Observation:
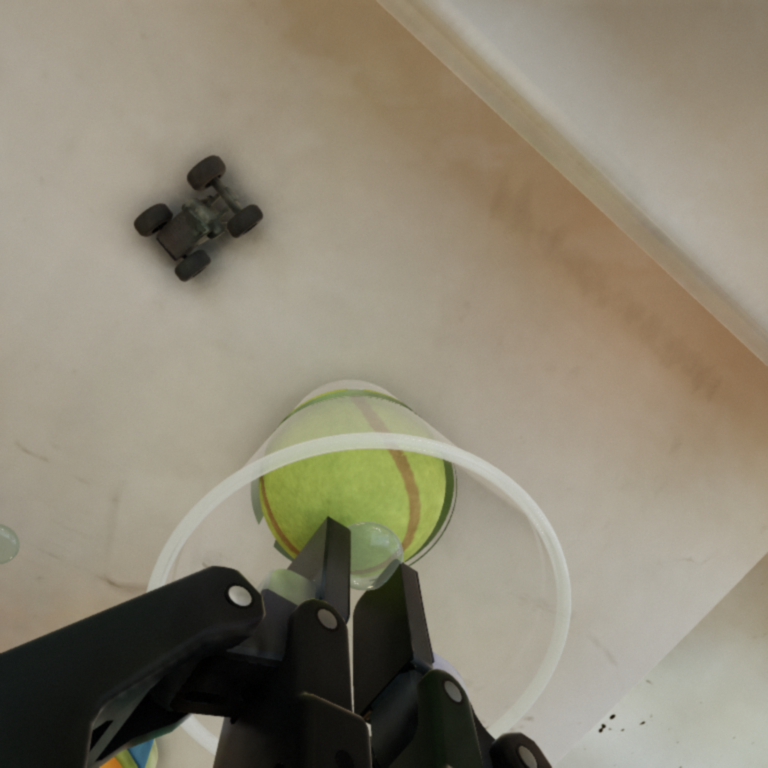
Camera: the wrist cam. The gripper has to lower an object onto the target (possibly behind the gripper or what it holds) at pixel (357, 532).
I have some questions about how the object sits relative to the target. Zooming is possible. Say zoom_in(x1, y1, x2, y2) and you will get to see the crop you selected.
zoom_in(290, 470, 430, 610)
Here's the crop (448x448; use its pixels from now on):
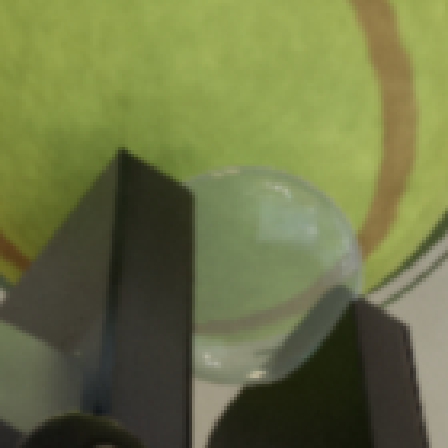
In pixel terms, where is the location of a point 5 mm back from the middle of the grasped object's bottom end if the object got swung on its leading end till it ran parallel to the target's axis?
[246, 291]
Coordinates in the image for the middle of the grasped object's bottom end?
[242, 256]
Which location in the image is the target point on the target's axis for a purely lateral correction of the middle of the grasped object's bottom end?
[220, 238]
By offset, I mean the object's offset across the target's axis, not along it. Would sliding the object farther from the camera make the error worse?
Yes
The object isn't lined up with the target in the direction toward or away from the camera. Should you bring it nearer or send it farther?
Nearer
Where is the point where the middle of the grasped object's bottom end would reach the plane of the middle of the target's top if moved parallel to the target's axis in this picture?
[238, 218]
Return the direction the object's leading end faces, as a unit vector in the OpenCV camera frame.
[-0.06, -0.27, 0.96]
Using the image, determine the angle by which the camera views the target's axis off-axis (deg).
33°
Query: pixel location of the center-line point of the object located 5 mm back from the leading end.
[244, 290]
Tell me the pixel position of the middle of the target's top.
[216, 200]
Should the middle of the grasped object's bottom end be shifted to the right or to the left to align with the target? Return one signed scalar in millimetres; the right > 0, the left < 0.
-1.8
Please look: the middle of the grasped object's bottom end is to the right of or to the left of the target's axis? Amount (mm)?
Right, 1.8 mm
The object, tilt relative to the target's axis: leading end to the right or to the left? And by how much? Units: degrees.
Right, 2°
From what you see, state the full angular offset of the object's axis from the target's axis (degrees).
3°
